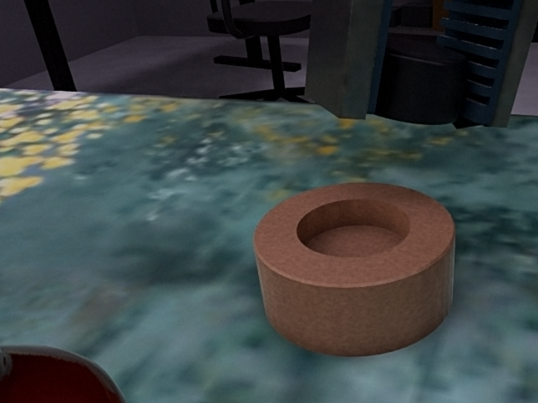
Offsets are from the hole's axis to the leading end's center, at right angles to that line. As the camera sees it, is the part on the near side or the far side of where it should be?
the far side
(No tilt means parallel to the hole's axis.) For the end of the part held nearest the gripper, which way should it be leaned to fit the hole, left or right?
left
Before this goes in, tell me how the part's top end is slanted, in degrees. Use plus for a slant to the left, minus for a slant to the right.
-13°
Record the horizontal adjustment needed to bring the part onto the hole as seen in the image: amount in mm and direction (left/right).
13.0 mm left
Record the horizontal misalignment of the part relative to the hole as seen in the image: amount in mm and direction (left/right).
13.0 mm right
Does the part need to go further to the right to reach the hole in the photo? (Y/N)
N
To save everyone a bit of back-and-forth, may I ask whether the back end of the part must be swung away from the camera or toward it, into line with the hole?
Toward
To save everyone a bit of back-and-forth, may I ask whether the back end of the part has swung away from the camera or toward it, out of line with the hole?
Away
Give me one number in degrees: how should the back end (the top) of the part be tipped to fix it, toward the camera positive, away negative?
+5°
